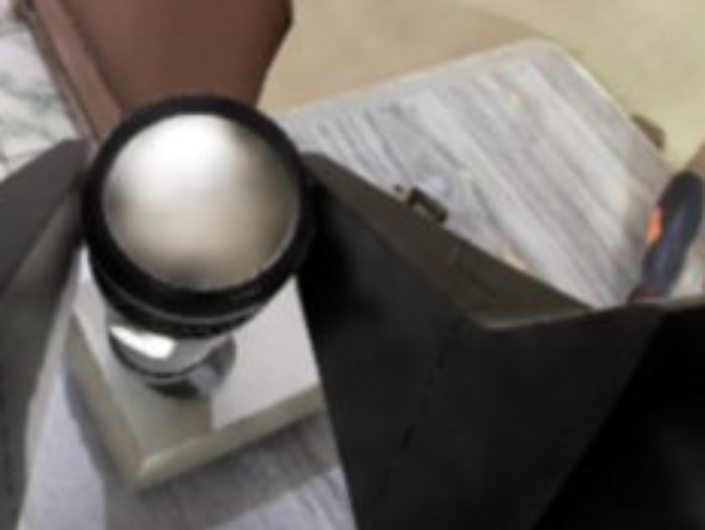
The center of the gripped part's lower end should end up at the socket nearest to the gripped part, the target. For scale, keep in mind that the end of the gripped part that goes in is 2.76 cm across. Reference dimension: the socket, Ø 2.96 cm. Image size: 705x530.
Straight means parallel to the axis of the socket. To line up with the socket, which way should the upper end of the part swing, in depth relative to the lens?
Away from the lens

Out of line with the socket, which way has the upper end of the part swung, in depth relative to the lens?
Toward the lens

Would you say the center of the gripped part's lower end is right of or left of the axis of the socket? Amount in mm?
Left, 6.8 mm

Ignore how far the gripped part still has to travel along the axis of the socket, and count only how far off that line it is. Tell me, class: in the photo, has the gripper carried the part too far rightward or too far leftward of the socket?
It has carried it too far leftward.

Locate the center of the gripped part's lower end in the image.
[160, 333]

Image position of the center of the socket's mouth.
[182, 348]

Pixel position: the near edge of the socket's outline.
[166, 396]

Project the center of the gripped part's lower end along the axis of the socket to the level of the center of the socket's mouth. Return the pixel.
[158, 340]

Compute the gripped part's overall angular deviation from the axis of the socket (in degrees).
16.1 degrees
